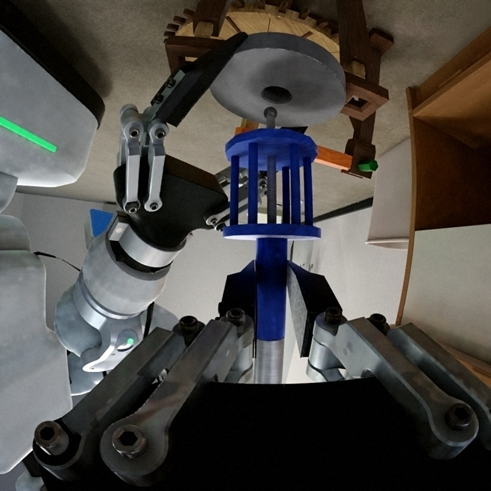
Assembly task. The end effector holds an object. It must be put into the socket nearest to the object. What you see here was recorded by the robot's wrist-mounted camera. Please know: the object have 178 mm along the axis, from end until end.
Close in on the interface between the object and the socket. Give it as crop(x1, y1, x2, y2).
crop(230, 70, 330, 170)
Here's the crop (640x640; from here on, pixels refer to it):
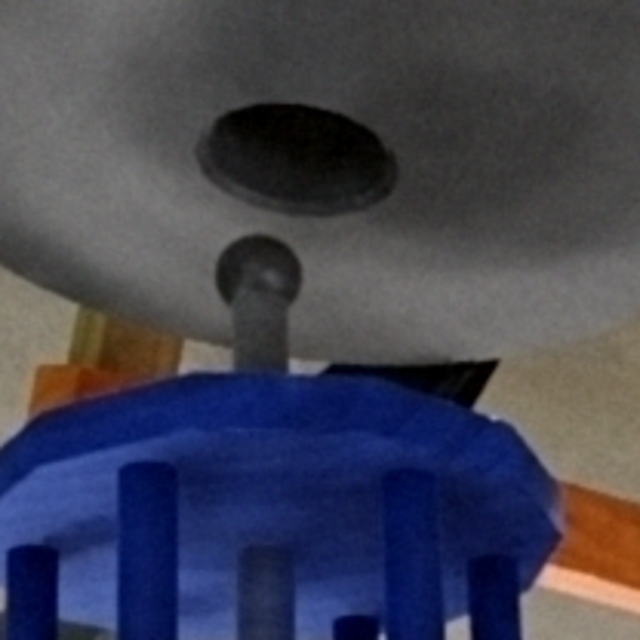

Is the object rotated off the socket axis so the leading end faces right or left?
left

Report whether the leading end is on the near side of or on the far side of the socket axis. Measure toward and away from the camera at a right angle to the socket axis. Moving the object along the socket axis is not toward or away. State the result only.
far side

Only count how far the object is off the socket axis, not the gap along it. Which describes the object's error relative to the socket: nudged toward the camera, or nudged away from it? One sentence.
It's nudged away from the camera.

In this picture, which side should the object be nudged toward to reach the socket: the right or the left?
It should be nudged toward the right.

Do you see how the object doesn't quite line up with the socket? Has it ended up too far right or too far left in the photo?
It's ended up too far left.
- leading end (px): [257, 240]
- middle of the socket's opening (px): [296, 162]
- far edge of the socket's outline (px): [288, 211]
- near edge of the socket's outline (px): [305, 108]
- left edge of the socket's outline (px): [201, 148]
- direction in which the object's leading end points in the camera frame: [0.01, -1.00, 0.02]
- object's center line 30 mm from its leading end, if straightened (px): [212, 530]
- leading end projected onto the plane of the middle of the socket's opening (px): [268, 171]
